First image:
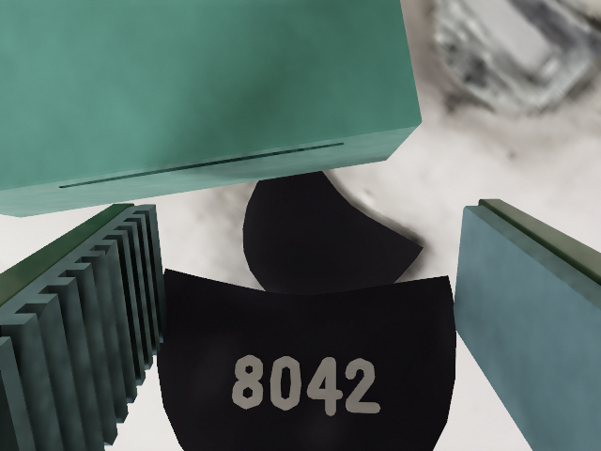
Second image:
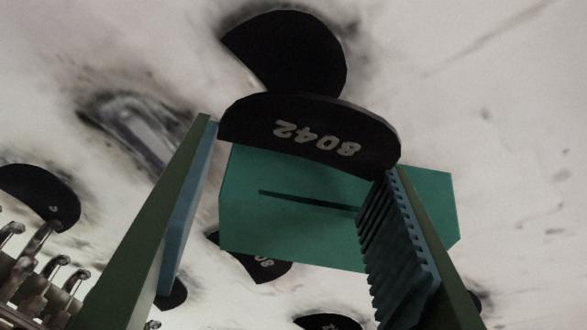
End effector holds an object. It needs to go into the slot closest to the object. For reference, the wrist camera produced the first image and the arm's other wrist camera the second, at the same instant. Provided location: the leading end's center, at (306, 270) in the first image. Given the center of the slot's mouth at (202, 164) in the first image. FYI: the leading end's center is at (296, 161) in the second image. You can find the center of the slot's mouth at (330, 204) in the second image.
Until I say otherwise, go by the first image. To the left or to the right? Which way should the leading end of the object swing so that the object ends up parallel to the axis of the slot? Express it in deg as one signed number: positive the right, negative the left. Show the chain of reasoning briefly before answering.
Leading end at (306, 270)
30 mm back along its center line: (300, 447)
If it were straight, that would be at (333, 434)
The difference has a component of 36.6 px to the left
At about 5.77 px/mm, that's 36.6 / 5.77 = 6.3 mm
Its tail end leans asin(6.3 / 30) = 12° that way, so its leading end points to the right
Answer: -12
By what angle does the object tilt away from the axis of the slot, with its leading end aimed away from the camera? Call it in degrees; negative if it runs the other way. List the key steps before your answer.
If it were straight, the object would be seen about 91° from end-on
It's seen about 76° from end-on
Its tail end leans 91 - 76 = 15° nearer to the camera, so its leading end points further from the camera
Answer: 15
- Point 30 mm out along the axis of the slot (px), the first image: (226, 324)
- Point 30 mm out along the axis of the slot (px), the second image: (351, 156)
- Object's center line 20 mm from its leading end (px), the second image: (317, 137)
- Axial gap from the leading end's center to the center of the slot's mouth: 22.6 mm
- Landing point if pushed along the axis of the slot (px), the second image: (287, 197)
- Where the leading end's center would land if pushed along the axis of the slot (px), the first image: (287, 151)
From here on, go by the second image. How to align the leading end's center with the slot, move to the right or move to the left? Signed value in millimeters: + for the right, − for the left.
16.0
